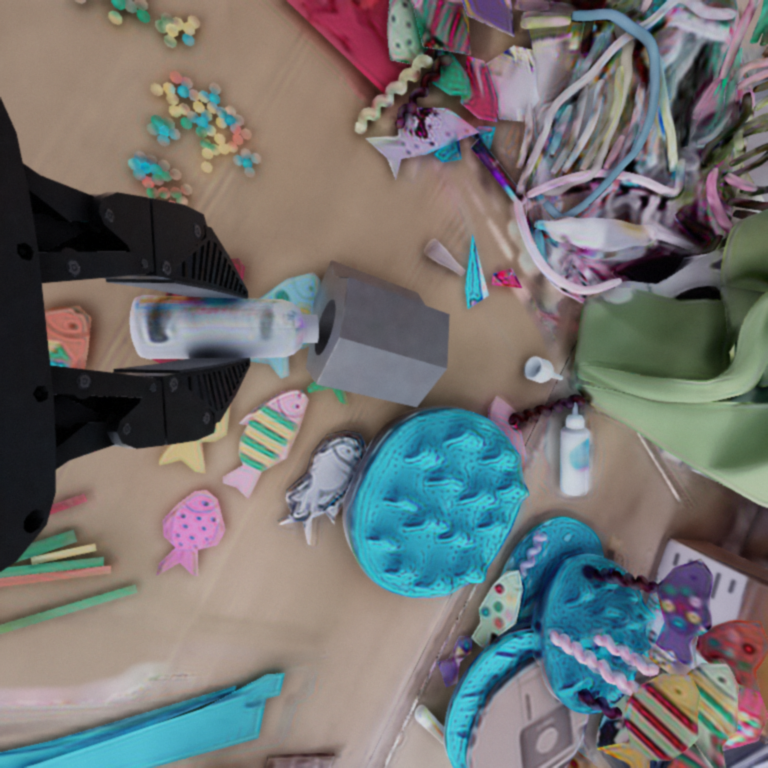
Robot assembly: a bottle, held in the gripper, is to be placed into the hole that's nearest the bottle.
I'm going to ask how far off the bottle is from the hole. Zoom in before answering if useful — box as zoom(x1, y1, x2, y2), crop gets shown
zoom(70, 130, 390, 450)
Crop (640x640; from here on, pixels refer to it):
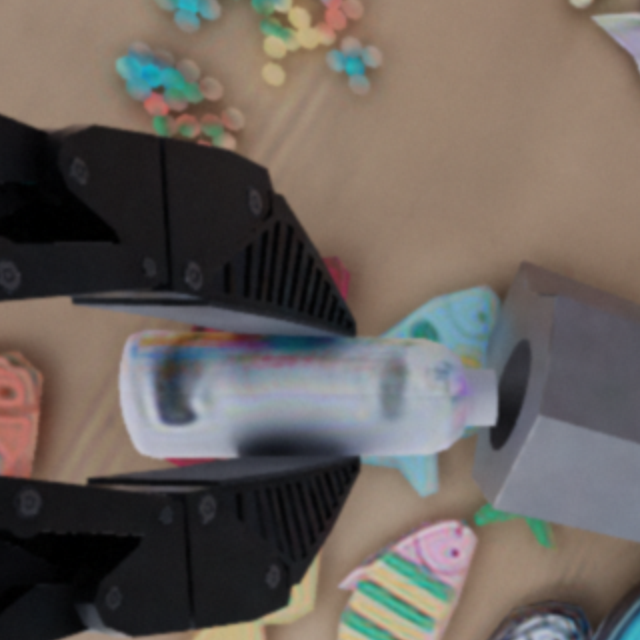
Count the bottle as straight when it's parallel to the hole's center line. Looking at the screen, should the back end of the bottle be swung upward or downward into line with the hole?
upward
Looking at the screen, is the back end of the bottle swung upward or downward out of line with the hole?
downward
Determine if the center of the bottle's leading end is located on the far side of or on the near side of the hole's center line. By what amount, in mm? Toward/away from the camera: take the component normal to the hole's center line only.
Can't tell exactly from this view: probably between 4.0 mm to the near side and 6.0 mm to the far side. A closer look or another angle would help.
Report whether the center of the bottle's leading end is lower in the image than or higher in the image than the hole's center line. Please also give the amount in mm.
lower, 2.0 mm
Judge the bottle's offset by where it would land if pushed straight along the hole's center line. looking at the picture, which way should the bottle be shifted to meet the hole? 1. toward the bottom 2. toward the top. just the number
2
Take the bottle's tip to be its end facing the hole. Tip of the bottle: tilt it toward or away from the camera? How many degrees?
Away, 5°
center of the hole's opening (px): (509, 394)
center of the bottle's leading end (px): (493, 397)
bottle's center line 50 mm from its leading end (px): (299, 396)
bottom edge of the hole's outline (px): (494, 450)
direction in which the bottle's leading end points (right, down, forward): [0.95, -0.04, 0.30]
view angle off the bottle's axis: 82 degrees
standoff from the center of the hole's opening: 3.4 mm
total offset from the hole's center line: 3.3 mm
